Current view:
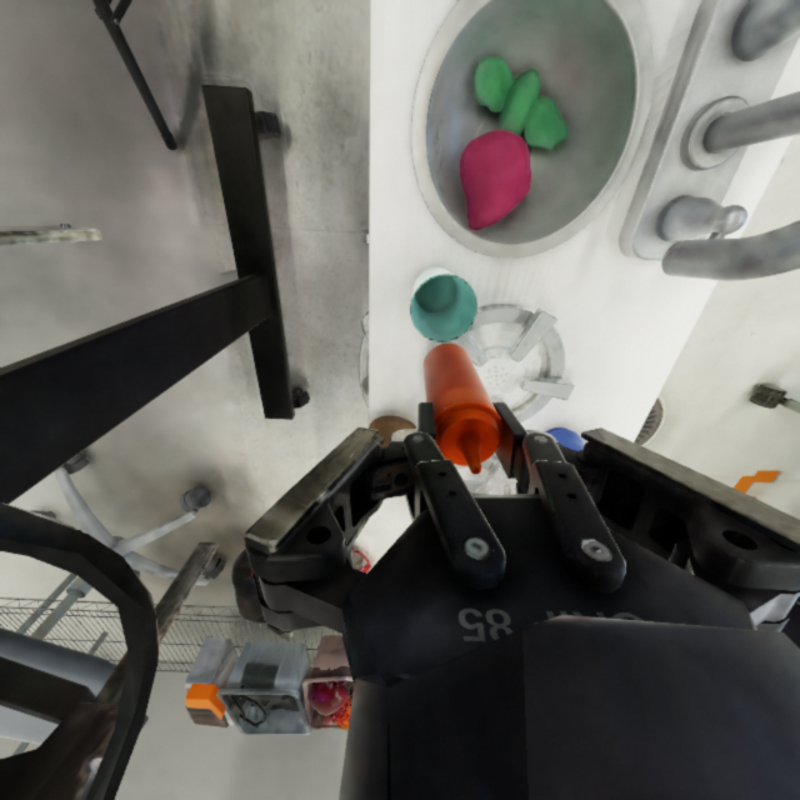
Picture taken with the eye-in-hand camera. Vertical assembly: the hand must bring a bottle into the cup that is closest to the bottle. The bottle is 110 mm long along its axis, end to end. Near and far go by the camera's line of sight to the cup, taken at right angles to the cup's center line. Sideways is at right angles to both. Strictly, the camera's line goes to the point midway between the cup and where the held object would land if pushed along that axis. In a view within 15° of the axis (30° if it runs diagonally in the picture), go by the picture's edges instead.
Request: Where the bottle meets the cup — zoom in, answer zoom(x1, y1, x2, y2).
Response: zoom(280, 200, 560, 480)
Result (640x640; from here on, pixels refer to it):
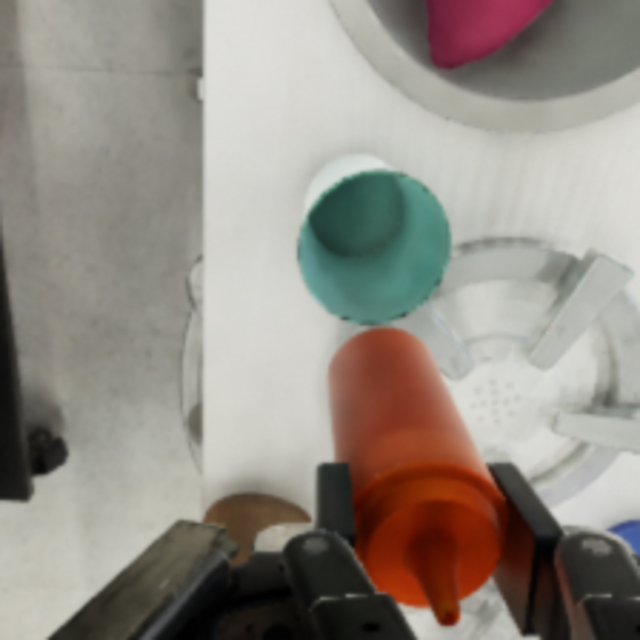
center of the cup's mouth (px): [374, 251]
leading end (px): [380, 378]
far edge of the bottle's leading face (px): [397, 423]
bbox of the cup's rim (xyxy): [301, 173, 447, 321]
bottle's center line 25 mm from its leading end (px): [390, 413]
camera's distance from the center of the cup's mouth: 23.4 cm

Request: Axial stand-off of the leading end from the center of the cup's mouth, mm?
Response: Unclear at this size: probably 5 to 29 mm. A closer look would help.
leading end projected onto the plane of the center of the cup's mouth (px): [374, 356]
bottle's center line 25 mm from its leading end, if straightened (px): [391, 414]

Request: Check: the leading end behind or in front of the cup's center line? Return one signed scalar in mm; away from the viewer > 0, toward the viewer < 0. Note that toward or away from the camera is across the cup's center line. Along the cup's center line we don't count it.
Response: 32.8

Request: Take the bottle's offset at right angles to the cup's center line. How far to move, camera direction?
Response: 32.8 mm toward the camera.

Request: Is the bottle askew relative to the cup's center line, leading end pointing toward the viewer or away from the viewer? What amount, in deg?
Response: away, 1°

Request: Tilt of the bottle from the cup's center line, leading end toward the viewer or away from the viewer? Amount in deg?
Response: away, 1°
